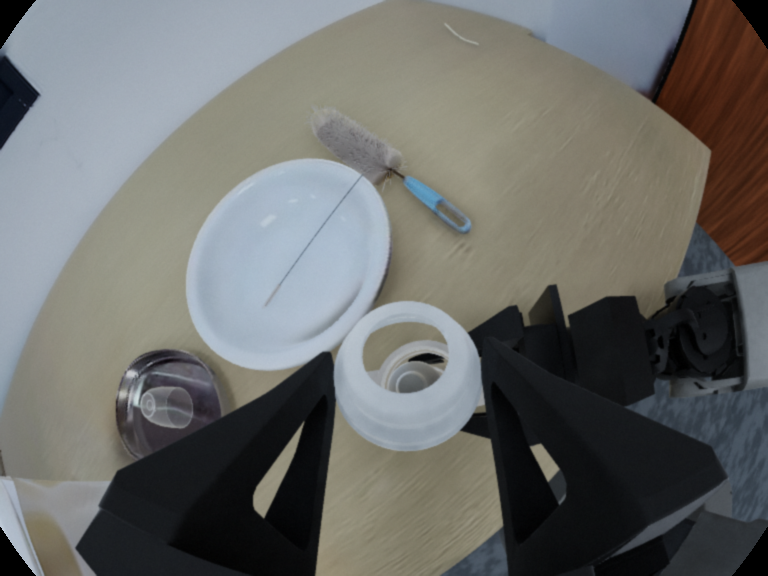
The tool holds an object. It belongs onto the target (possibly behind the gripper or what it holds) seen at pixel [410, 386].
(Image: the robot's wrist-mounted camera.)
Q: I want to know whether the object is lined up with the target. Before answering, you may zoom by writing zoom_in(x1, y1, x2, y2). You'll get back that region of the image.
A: zoom_in(300, 250, 540, 490)
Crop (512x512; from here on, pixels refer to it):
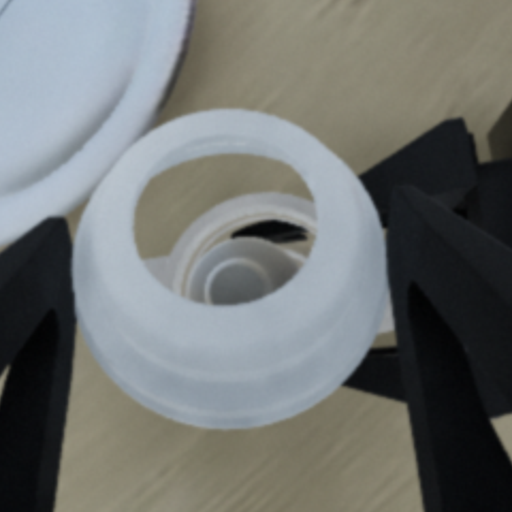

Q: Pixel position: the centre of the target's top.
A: (236, 290)

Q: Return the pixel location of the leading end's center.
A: (230, 274)

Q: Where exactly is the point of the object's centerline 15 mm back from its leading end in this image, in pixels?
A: (227, 240)

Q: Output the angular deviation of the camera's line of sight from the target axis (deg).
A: 5.3

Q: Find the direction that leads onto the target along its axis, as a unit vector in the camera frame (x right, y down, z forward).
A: [0.17, 0.34, 0.92]

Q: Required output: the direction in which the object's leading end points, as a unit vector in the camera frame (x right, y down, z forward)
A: [0.10, 0.59, 0.80]

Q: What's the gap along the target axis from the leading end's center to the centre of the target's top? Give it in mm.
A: Unclear when looking along the axis: probably 2 to 15 mm. A look from the side would help.

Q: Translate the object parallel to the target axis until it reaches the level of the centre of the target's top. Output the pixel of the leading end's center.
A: (234, 277)

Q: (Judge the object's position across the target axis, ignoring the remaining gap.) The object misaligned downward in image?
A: No

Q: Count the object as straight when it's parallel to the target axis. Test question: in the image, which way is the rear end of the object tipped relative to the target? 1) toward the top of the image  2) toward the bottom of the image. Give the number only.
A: 1

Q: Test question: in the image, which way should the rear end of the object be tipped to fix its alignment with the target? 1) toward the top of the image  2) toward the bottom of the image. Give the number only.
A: 2

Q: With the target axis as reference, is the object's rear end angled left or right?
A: right

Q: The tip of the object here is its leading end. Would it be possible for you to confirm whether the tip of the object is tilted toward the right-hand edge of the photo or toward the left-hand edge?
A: It is tilted toward the left-hand edge.
